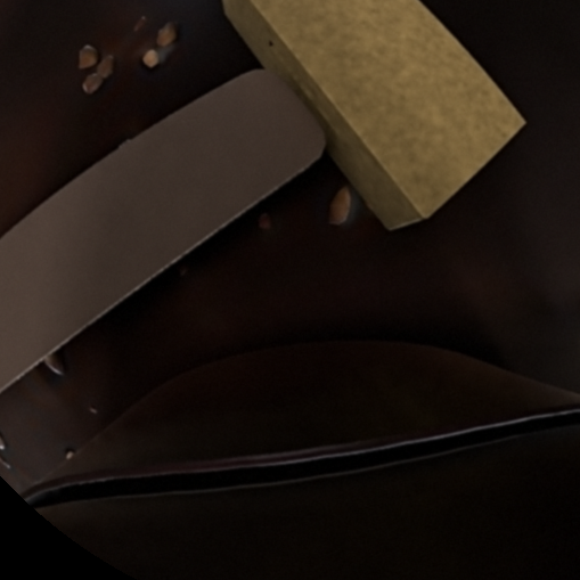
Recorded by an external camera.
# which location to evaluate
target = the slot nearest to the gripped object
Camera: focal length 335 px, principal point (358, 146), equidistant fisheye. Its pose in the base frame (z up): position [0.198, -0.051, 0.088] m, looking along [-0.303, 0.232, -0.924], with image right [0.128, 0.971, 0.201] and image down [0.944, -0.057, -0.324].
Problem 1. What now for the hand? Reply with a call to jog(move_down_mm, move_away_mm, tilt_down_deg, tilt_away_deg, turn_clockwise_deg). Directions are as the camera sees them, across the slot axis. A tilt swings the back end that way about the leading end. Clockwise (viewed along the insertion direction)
jog(-3.2, 0.7, 1, 5, 2)
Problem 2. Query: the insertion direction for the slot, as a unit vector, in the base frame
[-0.52, 0.86, 0.00]
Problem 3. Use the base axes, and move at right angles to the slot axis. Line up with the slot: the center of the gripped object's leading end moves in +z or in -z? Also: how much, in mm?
+z, 0.6 mm
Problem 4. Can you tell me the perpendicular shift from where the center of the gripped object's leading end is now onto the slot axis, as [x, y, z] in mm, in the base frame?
[-2.7, -1.6, 0.6]
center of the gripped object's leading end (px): (301, 101)
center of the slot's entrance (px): (302, 85)
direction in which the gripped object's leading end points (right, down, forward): [0.73, -0.52, 0.44]
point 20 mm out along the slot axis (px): (230, 129)
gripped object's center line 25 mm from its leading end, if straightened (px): (210, 158)
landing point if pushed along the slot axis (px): (309, 96)
